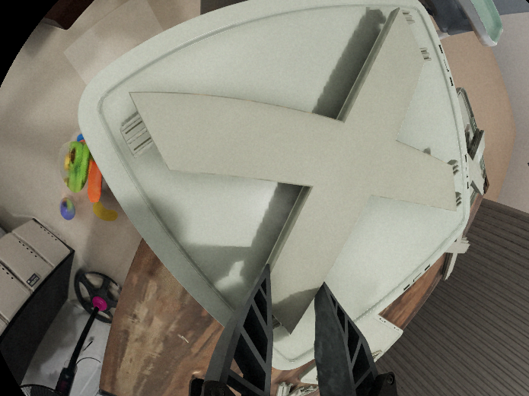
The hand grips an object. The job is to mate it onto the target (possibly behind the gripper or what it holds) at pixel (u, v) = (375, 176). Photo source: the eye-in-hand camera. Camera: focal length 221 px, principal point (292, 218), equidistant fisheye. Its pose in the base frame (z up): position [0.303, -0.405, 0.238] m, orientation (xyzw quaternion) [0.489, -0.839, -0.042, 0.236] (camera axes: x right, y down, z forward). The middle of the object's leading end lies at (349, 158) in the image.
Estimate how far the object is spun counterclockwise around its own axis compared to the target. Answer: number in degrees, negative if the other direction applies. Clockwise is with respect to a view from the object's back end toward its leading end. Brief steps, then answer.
Across its leading end, its midline runs from (285, 25) to (382, 263)
Matched to the target, that would run from (286, 25) to (382, 264)
So it's rolled about 0°
Answer: 0
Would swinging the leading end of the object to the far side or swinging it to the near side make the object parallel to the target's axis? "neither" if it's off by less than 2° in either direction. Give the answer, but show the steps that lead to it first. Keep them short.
If it were straight, the object would be seen about 35° from end-on
It's seen about 32° from end-on
Its back end leans 35 - 32 = 3° to the near side, so its leading end points to the far side
Answer: Near side
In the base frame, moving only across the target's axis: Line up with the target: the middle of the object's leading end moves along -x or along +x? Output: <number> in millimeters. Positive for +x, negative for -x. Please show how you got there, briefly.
Move toward the bottom of the picture ≈ 7.0 mm, along [-0.83, 0.56, 0.00]
Move to the far side ≈ 28.2 mm, along [-0.56, -0.83, 0.00]
x: 7.0 × -0.83 + 28.2 × -0.56 = -21.6 mm
Answer: -21.6
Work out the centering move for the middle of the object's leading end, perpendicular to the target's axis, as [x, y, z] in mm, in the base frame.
[-21.5, -19.5, 0.0]
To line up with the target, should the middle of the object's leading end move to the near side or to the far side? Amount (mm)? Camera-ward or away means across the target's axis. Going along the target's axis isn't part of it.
Far side, 28.2 mm
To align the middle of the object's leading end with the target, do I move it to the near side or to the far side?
Far side
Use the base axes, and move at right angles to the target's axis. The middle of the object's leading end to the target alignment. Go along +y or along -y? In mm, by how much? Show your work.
Move toward the bottom of the picture ≈ 7.0 mm, along [-0.83, 0.56, 0.00]
Move to the far side ≈ 28.2 mm, along [-0.56, -0.83, 0.00]
y: 7.0 × 0.56 + 28.2 × -0.83 = -19.5 mm
Answer: -y, 19.5 mm
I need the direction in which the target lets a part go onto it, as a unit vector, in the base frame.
[0.00, 0.00, -1.00]
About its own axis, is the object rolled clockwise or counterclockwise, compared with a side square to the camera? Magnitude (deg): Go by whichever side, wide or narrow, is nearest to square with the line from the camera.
Counterclockwise, 31°
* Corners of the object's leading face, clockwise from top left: (116, 110), (400, 11), (455, 202), (272, 333)
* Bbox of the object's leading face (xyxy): [116, 11, 455, 333]
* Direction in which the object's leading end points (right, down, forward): [-0.30, -0.31, 0.90]
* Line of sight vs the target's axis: 43°
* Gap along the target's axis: 8.9 mm
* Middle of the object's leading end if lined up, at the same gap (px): (385, 178)
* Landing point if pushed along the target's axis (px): (339, 157)
